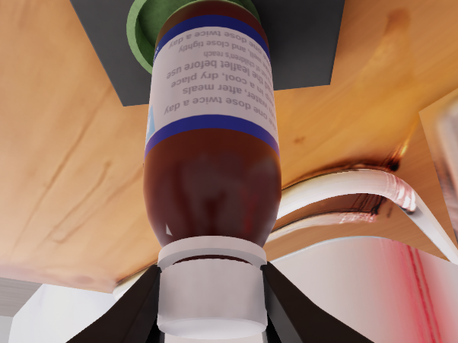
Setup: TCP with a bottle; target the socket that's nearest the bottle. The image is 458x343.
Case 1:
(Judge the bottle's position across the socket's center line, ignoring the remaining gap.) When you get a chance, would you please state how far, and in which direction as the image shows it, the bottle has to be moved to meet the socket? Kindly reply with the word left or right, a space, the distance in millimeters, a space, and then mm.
left 7.2 mm
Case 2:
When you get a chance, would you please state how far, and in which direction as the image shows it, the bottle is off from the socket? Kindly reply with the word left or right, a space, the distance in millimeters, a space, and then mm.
right 7.2 mm
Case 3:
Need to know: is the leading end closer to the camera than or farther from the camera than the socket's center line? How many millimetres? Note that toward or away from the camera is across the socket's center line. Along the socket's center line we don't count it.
Closer, 0.9 mm
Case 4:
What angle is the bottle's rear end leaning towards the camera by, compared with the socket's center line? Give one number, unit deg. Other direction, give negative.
1
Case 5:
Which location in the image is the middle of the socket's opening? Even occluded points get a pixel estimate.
[194, 39]
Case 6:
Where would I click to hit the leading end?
[211, 47]
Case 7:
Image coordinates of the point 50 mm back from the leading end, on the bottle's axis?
[211, 146]
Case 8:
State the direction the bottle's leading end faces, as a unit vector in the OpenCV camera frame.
[0.00, -0.89, 0.46]
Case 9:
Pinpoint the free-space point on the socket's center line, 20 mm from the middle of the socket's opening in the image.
[193, 75]
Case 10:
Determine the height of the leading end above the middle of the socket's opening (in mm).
5.4 mm
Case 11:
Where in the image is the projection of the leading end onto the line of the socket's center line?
[194, 48]
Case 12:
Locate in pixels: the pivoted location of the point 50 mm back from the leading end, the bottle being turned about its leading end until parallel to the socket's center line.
[211, 148]
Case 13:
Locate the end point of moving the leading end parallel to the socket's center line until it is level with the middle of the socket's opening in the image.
[211, 38]
